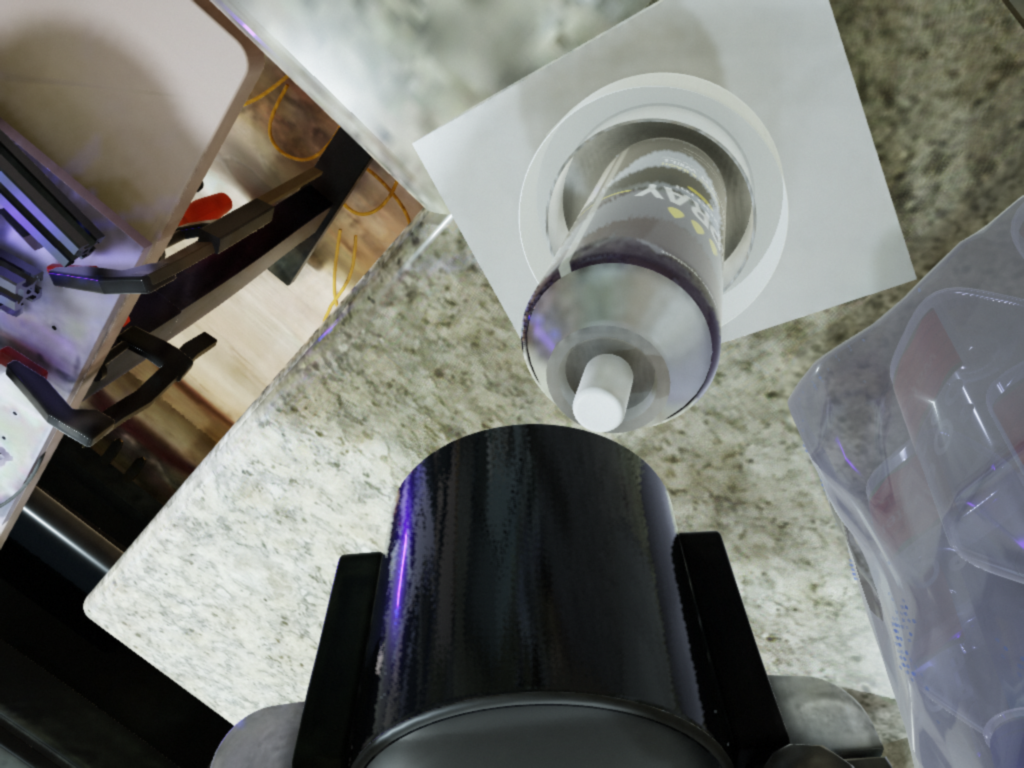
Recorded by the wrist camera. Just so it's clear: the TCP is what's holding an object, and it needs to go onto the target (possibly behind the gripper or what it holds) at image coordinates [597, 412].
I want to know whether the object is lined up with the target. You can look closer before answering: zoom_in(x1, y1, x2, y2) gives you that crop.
zoom_in(330, 198, 900, 768)
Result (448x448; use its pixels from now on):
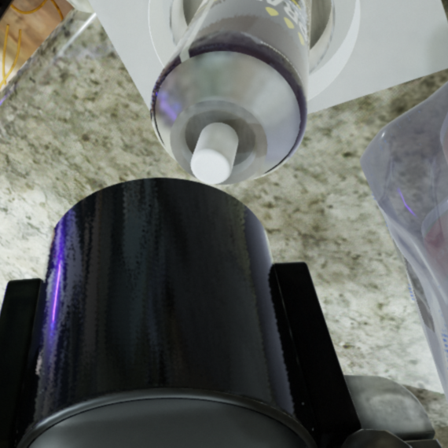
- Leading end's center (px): x=158, y=263
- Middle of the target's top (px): x=210, y=168
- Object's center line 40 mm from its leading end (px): x=164, y=433
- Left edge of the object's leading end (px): x=46, y=248
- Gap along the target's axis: 39.0 mm
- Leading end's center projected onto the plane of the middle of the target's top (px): x=189, y=173
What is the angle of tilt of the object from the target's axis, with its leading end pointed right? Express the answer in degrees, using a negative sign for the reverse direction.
-16
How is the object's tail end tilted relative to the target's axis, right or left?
Right
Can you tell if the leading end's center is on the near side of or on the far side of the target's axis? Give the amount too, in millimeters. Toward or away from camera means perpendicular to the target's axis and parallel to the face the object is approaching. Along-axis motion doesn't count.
Far side, 3.7 mm
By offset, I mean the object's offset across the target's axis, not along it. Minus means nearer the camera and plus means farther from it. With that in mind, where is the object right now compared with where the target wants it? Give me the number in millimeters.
+3.7 mm
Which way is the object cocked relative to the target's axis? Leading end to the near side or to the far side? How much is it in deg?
Near side, 1°
